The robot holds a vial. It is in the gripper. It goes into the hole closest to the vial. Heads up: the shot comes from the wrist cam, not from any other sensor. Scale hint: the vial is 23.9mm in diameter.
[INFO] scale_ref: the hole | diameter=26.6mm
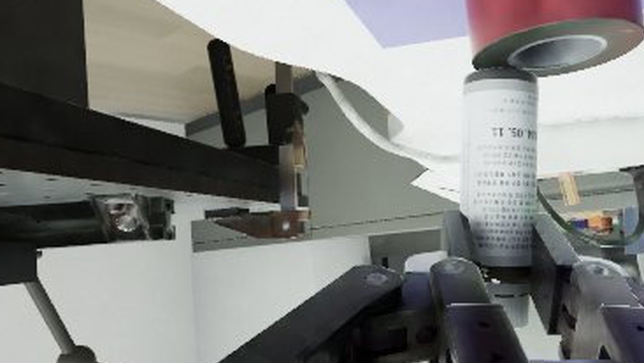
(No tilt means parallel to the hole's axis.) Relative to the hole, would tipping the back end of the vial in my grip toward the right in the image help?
Yes

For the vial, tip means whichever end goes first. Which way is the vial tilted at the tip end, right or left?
Right

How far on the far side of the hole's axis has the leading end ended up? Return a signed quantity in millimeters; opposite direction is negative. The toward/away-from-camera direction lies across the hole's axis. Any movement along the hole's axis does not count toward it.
1.2

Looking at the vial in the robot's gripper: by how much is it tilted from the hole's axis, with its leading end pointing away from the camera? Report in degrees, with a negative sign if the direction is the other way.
0

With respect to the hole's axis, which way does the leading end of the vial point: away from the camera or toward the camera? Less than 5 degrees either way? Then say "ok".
ok

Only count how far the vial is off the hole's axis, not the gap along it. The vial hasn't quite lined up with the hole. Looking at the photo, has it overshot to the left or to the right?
It has overshot to the left.

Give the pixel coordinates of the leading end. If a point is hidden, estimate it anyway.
[500, 76]

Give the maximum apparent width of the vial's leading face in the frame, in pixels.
75 px

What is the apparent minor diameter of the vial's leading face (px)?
19 px

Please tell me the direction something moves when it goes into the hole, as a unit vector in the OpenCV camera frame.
[-0.09, -0.99, 0.05]

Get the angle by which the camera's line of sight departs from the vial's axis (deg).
75 degrees

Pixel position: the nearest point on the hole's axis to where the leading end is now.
[557, 66]

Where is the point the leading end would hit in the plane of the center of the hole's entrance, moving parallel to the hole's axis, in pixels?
[499, 64]

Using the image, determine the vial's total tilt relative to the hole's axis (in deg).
7 degrees
